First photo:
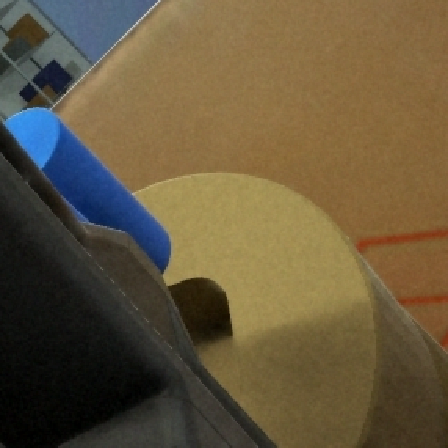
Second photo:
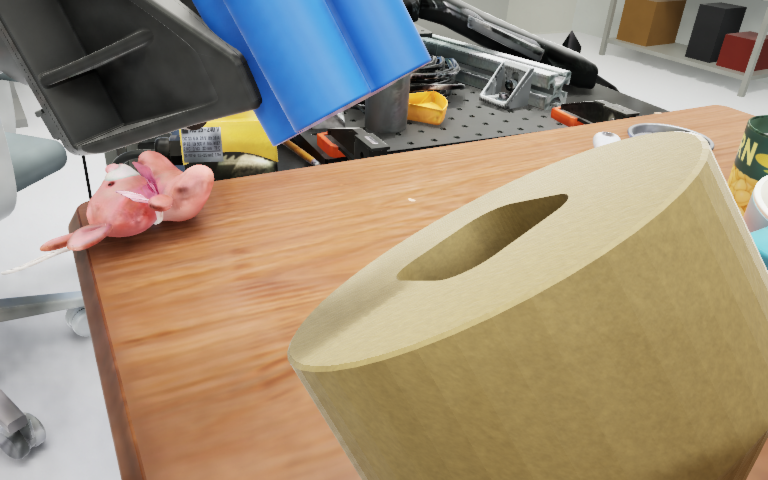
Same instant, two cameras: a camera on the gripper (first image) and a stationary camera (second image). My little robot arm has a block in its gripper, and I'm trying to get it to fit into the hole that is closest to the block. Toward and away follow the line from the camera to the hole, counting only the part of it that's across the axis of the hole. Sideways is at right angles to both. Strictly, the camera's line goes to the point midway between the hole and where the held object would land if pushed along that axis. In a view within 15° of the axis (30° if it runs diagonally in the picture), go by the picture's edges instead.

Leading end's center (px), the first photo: x=97, y=312
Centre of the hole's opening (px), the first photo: x=161, y=361
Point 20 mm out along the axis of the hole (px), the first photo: x=117, y=326
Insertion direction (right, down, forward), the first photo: [0.56, 0.55, 0.62]
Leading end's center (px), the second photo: x=350, y=105
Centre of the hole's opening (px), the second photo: x=477, y=238
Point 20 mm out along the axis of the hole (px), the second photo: x=437, y=164
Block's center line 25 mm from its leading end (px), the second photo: x=298, y=6
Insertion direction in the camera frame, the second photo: [0.49, 0.86, 0.15]
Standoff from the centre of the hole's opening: 41.9 mm
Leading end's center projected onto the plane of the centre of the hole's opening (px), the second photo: x=434, y=256
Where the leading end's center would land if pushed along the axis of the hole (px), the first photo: x=195, y=389
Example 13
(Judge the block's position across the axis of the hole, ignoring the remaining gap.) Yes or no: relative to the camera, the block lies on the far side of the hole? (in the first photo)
No
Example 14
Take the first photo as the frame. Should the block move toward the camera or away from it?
away
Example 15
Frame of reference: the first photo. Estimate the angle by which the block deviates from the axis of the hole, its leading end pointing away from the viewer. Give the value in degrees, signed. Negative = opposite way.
-2
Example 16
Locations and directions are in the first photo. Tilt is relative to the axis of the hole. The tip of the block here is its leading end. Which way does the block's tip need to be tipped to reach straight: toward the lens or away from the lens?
Away from the lens, by 2°.
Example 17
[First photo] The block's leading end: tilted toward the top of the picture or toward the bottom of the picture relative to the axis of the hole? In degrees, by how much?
Down, 1 degree
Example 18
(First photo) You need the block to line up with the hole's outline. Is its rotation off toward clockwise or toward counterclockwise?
It's off toward counterclockwise.
